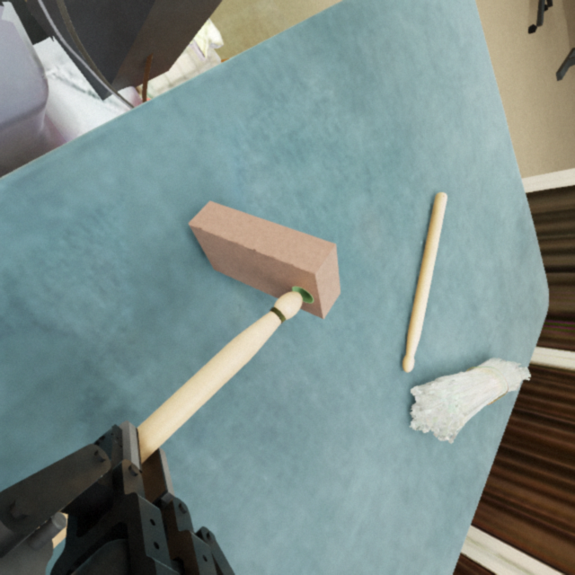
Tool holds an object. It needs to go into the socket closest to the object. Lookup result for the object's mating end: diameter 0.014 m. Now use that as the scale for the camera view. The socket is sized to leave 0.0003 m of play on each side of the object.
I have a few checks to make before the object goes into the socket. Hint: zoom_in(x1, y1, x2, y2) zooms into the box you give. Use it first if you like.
zoom_in(250, 260, 350, 360)
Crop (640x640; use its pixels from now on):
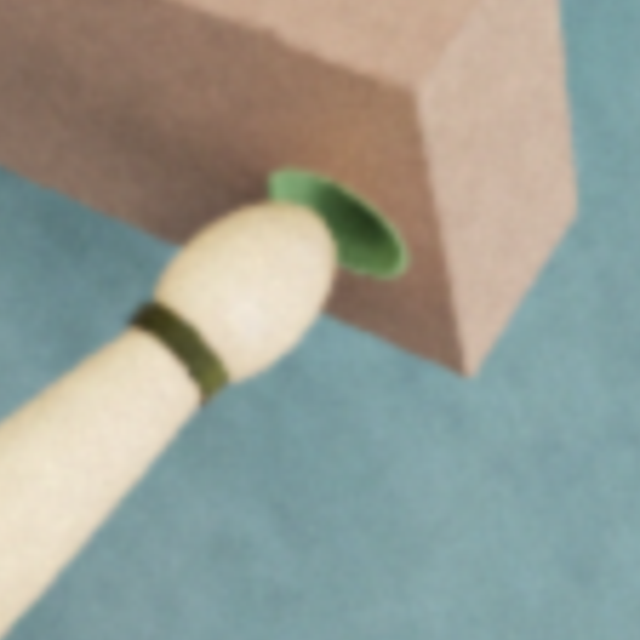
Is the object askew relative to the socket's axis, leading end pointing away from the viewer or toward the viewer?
toward
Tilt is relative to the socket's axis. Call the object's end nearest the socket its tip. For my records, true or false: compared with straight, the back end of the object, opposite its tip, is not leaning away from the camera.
False
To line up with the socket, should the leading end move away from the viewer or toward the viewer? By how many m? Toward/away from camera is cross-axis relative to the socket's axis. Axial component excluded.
0.0006 m toward
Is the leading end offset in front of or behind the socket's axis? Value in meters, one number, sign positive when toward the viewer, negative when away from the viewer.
-0.0006
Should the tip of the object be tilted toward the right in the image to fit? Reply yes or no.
no
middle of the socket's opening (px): (337, 224)
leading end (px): (318, 221)
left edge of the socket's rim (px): (275, 181)
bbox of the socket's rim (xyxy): [273, 174, 402, 272]
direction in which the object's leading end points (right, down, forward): [0.70, -0.64, 0.31]
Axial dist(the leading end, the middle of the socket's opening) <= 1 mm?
yes
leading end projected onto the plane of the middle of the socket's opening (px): (321, 216)
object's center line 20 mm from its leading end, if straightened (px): (208, 380)
